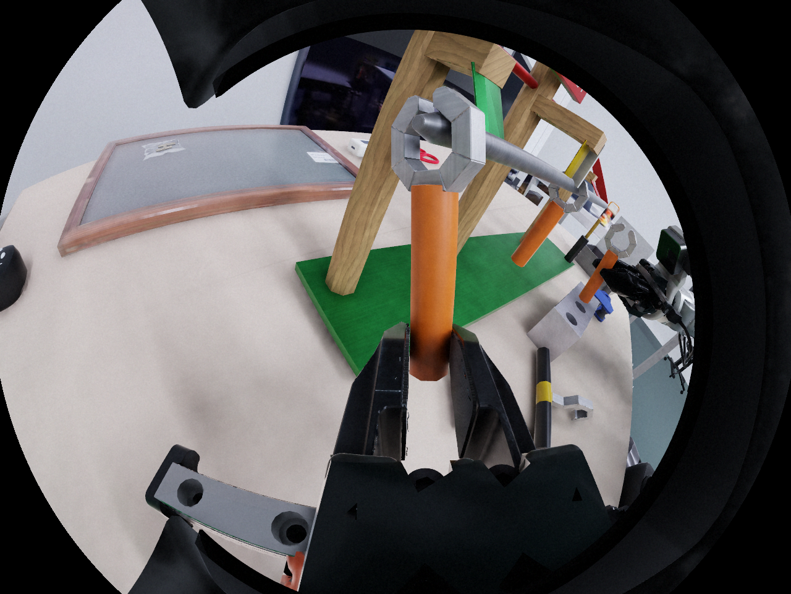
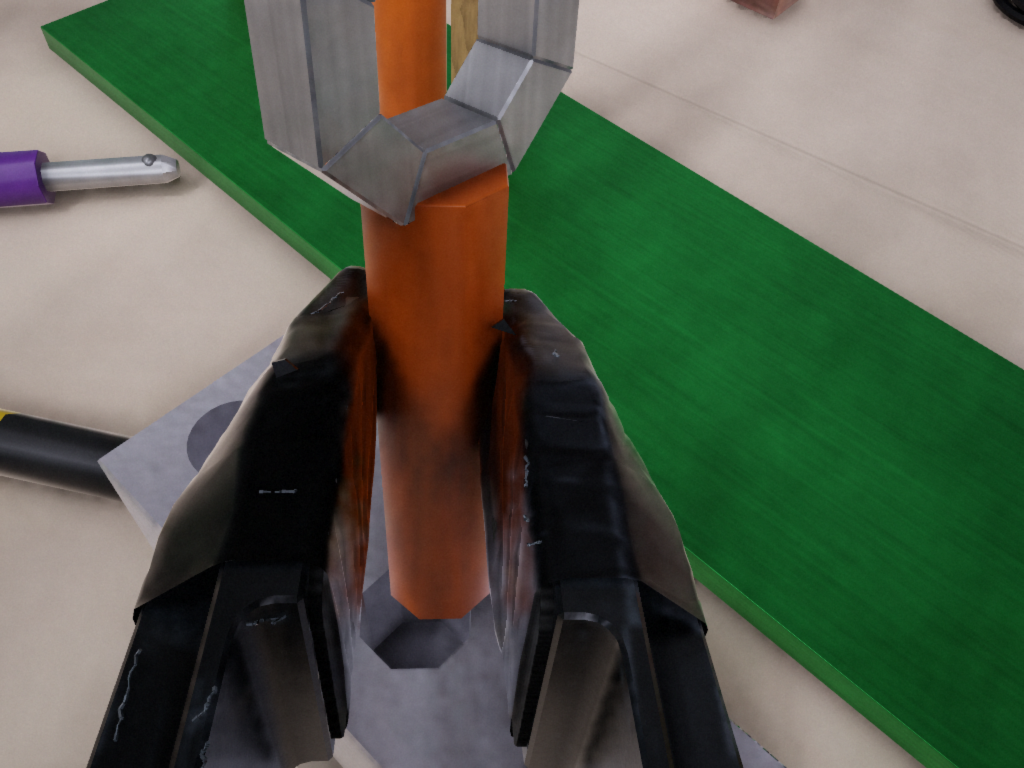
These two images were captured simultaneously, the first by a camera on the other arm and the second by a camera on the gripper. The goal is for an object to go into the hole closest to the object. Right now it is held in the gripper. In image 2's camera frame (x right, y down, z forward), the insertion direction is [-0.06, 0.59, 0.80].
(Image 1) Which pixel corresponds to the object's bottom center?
[583, 298]
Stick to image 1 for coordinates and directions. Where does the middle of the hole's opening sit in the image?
[580, 307]
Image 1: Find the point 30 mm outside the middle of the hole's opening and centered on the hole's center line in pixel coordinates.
[597, 290]
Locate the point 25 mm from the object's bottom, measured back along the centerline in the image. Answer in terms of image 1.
[594, 282]
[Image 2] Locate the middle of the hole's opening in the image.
[416, 613]
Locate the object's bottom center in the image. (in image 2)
[440, 578]
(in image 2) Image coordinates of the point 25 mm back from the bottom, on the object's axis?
[439, 466]
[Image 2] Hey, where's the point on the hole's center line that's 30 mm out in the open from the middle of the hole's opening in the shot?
[409, 529]
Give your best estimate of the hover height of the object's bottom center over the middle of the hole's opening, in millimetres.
9.6 mm
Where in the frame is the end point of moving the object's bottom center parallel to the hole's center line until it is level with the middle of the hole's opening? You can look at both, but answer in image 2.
[441, 602]
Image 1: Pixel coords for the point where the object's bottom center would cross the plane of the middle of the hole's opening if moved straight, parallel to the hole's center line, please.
[578, 304]
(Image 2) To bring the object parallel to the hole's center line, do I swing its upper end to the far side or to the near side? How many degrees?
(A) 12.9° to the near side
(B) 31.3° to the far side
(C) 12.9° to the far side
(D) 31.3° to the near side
A
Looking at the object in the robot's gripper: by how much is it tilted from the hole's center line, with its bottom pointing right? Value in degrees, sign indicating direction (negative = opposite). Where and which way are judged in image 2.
-0.8
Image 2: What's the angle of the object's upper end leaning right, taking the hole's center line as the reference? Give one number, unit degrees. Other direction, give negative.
0.8
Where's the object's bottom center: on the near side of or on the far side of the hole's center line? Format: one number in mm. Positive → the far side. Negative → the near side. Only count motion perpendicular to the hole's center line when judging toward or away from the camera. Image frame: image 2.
1.6
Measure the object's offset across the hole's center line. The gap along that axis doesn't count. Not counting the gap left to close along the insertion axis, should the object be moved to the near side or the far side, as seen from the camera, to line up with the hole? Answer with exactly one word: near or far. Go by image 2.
near
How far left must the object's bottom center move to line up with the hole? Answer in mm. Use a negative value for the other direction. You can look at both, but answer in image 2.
4.2
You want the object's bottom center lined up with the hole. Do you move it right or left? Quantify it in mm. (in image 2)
left, 4.2 mm
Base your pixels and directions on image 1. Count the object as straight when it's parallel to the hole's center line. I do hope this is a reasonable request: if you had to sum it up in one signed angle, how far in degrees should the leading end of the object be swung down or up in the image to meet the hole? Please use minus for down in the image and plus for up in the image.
+8.6°
